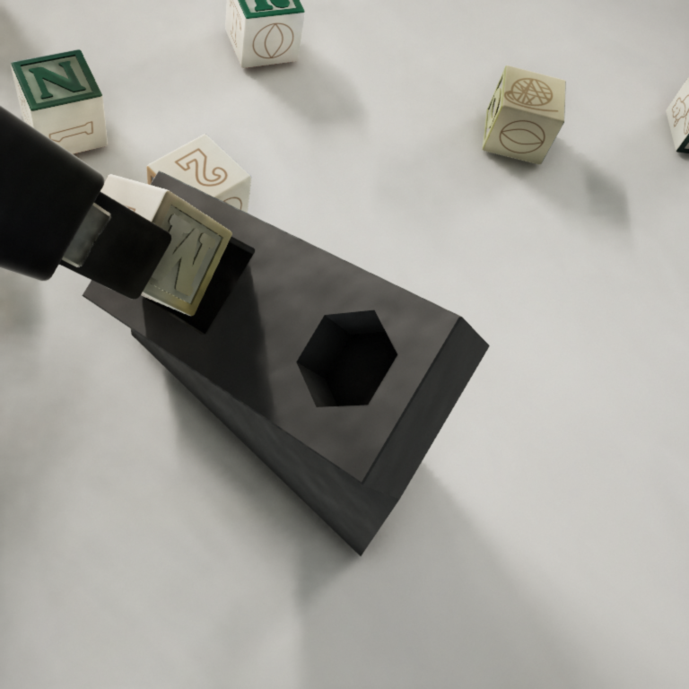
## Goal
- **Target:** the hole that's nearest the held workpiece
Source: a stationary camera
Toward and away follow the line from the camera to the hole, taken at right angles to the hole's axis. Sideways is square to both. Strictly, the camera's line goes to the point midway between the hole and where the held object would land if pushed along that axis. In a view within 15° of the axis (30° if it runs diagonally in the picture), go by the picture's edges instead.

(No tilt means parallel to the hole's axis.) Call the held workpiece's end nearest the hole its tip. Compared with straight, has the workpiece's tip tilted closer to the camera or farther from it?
Closer to the camera.

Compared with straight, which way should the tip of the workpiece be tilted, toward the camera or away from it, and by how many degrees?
Away from the camera, 5°

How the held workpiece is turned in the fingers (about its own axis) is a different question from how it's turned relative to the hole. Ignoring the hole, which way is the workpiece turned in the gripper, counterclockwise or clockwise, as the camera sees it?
It's turned counterclockwise in the gripper.

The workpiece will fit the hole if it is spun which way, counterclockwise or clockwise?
clockwise

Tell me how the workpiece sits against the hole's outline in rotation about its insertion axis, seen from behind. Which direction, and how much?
Counterclockwise, 6 degrees

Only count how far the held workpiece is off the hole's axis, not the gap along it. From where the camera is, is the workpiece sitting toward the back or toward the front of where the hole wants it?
back

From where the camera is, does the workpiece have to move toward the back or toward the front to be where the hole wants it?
front

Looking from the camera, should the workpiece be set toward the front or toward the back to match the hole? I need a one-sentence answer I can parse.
It should be set toward the front.

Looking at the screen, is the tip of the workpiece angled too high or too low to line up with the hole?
Too high

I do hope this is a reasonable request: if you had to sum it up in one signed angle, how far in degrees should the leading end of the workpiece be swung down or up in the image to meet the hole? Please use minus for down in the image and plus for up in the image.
-2°
